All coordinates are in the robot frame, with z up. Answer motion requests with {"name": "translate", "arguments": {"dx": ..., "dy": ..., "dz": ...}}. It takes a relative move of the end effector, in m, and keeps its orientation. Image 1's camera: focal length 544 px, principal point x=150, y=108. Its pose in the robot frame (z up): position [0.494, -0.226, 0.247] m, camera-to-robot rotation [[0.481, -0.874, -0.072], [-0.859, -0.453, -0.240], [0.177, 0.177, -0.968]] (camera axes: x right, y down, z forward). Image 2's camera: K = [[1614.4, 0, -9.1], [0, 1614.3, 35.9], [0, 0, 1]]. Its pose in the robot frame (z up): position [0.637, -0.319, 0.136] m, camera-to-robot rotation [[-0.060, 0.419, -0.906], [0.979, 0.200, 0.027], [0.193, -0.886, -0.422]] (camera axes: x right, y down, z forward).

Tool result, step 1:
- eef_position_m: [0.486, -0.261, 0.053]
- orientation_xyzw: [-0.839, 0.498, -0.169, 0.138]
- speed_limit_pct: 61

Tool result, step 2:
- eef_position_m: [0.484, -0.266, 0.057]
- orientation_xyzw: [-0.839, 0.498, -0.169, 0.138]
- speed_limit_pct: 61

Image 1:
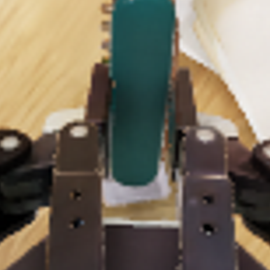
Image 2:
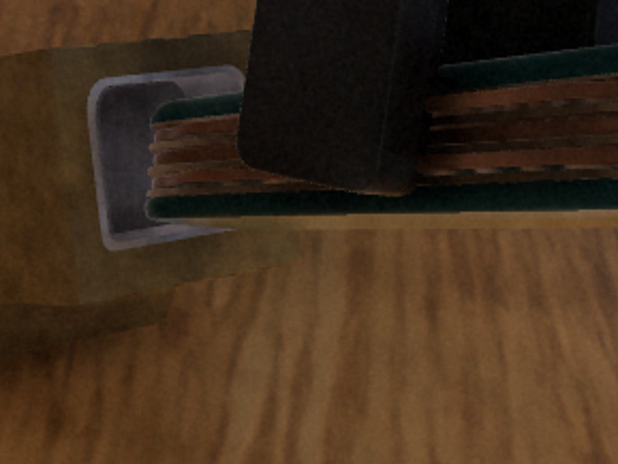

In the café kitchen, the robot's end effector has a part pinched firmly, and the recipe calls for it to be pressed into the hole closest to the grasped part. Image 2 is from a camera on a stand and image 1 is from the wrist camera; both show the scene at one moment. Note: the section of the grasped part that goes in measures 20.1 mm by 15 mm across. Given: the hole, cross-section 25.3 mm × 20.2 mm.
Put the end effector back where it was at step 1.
{"name": "translate", "arguments": {"dx": 0.002, "dy": 0.005, "dz": -0.004}}
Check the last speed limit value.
61%
